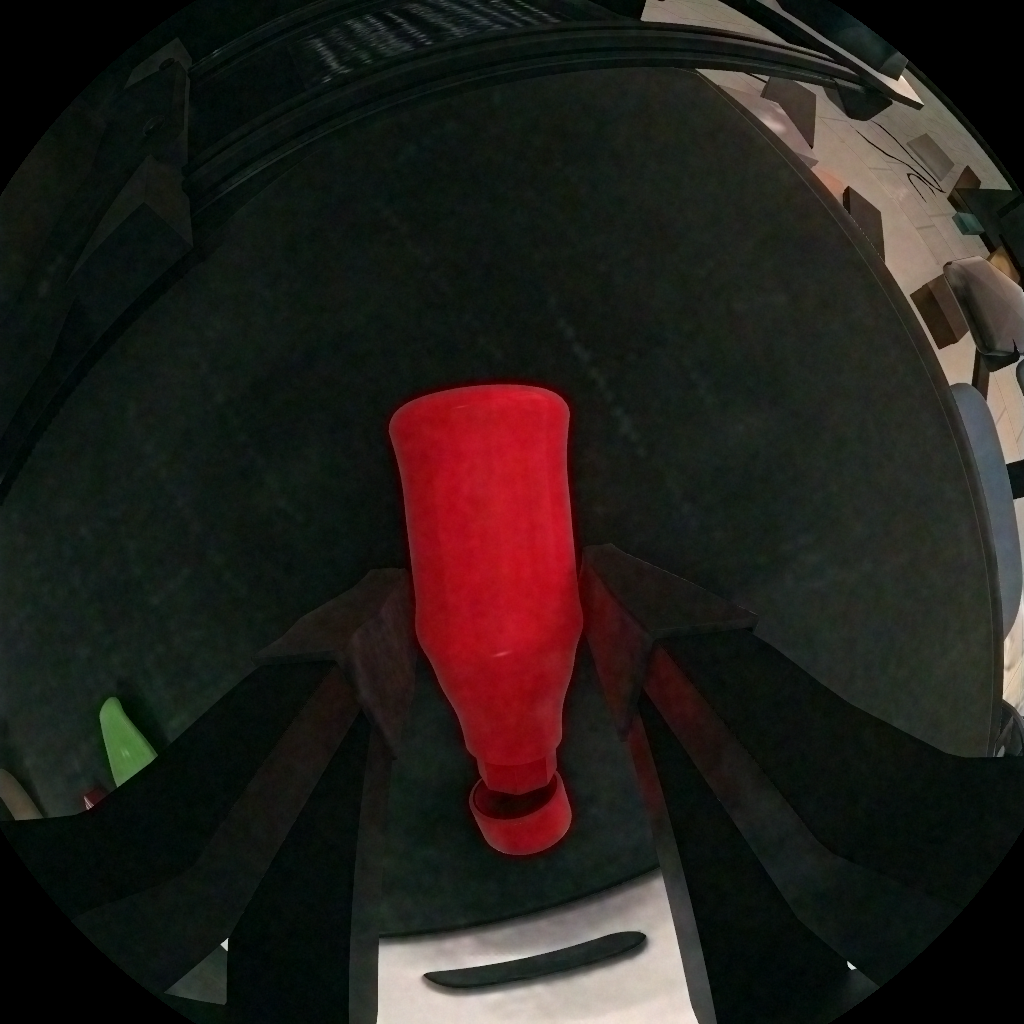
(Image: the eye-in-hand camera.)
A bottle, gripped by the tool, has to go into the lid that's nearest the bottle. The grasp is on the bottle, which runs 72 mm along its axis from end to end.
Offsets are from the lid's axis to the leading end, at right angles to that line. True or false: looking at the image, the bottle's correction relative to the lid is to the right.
False
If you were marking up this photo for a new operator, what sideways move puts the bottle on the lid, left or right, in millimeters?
Left, 2.0 mm
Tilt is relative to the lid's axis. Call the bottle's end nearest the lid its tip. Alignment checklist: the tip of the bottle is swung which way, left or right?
left
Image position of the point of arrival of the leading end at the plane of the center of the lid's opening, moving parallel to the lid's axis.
(524, 787)
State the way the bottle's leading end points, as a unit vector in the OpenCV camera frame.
[0.10, 0.99, 0.06]
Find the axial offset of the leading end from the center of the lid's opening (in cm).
0.52
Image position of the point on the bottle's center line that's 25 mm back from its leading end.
(505, 665)
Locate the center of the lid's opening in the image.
(514, 789)
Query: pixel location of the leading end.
(517, 770)
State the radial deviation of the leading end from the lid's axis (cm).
0.21
